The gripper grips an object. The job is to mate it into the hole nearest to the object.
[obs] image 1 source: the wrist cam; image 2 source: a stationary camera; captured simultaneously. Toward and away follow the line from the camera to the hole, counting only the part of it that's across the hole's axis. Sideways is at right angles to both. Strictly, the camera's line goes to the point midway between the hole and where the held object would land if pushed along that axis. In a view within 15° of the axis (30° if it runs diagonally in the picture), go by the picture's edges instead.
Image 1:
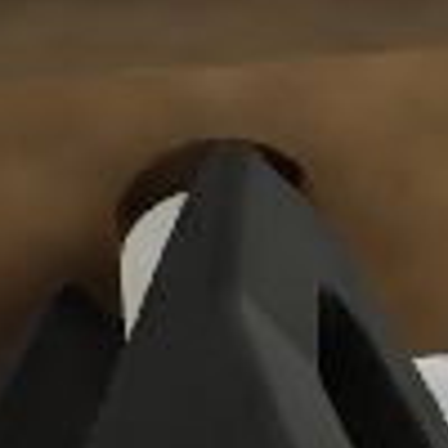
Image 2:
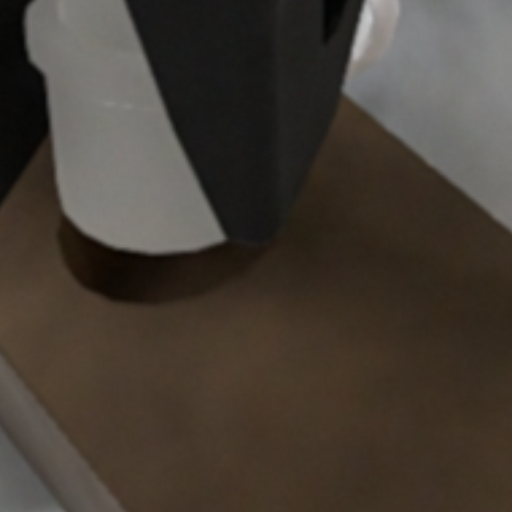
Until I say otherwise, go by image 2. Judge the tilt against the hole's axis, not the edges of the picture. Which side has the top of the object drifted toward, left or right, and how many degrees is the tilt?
Right, 12°
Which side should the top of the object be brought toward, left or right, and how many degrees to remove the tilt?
Left, 12°
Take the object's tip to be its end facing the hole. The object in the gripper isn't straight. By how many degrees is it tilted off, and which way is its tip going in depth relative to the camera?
5°, tip toward the camera
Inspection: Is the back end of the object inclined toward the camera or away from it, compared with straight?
The back end is inclined 5° away from the camera.
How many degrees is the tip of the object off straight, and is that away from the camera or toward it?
5°, toward the camera
